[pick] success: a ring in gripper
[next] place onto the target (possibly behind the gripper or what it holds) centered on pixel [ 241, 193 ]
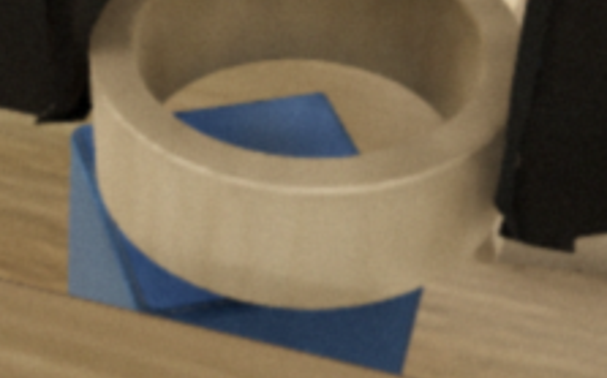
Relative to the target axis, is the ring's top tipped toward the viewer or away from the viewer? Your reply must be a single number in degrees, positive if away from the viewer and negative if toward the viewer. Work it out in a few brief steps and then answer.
Leading end at [299, 161]
10 mm back along its center line: [304, 83]
If it were straight, that would be at [311, 82]
The difference has a component of 2.3 px toward the viewer
At about 6.28 px/mm, that's 2.3 / 6.28 = 0.4 mm
Its top leans asin(0.4 / 10) = 2° that way, so its leading end points away from the viewer
Answer: -2
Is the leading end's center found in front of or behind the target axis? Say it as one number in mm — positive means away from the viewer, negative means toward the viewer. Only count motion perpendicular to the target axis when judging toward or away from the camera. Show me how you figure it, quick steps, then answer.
Leading end at [299, 161], target at [241, 193]
Gap along the axis ≈ 3.3 mm
Pushed straight on, it lands at [295, 186]
Its miss has a component of 14.4 px away from the viewer
Scale that way ≈ 6.48 px/mm
Offset = 14.4 / 6.48 = 2.2 mm
Answer: +2.2
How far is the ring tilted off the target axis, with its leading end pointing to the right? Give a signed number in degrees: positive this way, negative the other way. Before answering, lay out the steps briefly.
Leading end at [299, 161]
10 mm back along its center line: [304, 83]
If it were straight, that would be at [311, 82]
The difference has a component of 6.8 px to the left
At about 10.52 px/mm, that's 6.8 / 10.52 = 0.6 mm
Its top leans asin(0.6 / 10) = 3° that way, so its leading end points to the right
Answer: +3
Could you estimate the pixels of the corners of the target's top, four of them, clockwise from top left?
[65, 121], [326, 85], [437, 272], [139, 323]
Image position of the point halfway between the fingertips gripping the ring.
[309, 100]
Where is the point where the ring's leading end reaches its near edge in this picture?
[281, 311]
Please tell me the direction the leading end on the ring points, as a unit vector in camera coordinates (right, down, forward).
[0.03, 0.72, 0.69]
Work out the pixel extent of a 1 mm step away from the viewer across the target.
6.5
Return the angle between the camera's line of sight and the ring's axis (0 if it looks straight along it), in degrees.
48
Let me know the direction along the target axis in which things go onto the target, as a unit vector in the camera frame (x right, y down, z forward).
[-0.04, 0.74, 0.67]
